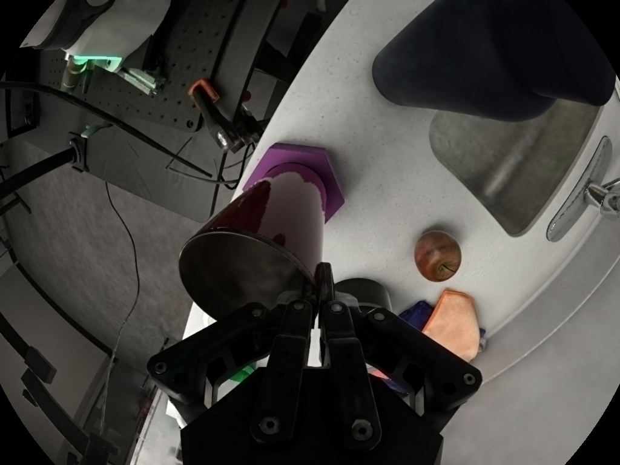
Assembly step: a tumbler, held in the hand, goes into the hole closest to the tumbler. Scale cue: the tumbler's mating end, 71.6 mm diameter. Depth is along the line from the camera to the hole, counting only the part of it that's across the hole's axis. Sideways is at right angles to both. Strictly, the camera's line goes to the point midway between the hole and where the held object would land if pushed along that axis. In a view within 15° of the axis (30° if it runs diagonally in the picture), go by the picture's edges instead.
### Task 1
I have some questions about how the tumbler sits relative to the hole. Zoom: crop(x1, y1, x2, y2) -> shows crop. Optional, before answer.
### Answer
crop(180, 100, 390, 310)
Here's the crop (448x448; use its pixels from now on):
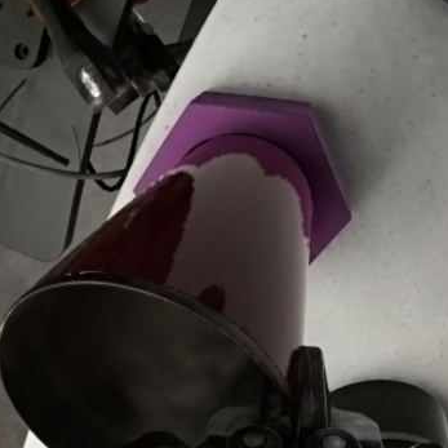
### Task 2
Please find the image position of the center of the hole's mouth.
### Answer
[239, 203]
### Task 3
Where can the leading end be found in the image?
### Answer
[241, 201]
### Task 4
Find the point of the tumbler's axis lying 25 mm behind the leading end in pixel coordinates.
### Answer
[230, 223]
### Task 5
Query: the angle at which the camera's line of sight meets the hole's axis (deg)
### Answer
24
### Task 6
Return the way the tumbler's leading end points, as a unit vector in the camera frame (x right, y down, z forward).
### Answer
[0.15, -0.54, 0.83]
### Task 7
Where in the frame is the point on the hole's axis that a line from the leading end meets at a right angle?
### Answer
[238, 206]
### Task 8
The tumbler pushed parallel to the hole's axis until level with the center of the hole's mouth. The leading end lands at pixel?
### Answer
[243, 198]
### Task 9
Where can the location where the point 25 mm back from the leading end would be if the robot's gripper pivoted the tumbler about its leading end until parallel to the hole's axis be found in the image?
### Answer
[233, 222]
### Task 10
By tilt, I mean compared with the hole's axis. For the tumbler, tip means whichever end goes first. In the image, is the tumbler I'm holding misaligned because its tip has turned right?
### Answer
Yes
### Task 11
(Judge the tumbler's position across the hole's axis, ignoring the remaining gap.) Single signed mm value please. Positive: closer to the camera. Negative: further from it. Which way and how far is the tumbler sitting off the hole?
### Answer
3.3
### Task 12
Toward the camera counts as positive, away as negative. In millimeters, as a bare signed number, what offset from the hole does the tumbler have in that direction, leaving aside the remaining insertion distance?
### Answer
3.3
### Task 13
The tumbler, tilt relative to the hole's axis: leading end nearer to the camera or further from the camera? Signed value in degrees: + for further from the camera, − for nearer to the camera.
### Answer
-3
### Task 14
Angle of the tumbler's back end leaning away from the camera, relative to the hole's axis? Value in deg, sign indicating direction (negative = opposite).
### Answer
3
